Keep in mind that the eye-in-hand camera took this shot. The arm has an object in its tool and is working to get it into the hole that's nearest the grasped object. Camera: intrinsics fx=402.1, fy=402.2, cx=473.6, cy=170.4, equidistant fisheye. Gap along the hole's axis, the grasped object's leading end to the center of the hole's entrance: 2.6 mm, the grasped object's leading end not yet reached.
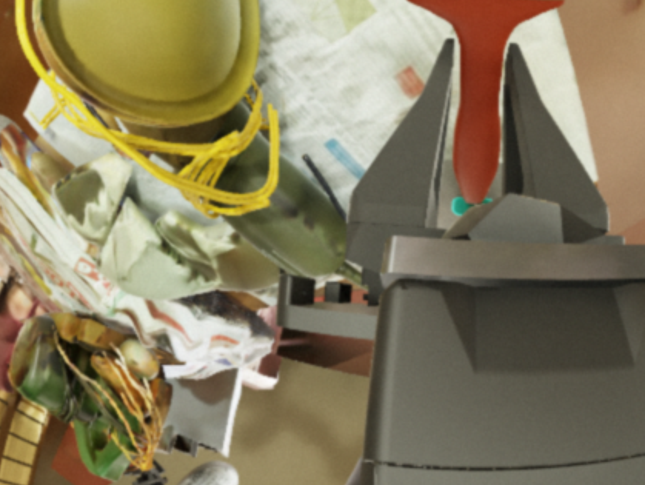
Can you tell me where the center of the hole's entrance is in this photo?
(473, 206)

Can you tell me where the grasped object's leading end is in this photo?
(473, 201)

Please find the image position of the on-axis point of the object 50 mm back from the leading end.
(476, 151)

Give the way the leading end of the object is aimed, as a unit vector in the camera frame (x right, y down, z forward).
[-0.03, 0.55, 0.84]

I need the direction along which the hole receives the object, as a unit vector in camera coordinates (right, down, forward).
[-0.11, 0.51, 0.85]

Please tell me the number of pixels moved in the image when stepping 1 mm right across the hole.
1.7

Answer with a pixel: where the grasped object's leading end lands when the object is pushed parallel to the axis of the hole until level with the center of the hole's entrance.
(473, 203)

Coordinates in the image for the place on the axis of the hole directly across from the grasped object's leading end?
(474, 204)

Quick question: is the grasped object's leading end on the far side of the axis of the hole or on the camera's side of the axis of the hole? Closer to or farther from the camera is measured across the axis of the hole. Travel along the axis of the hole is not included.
Far side

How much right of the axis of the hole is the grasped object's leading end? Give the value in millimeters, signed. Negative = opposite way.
-1

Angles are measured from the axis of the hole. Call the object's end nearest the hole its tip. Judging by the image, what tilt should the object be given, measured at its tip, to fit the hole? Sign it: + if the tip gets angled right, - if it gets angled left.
-5°

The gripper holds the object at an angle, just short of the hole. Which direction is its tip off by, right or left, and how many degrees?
Right, 5 degrees
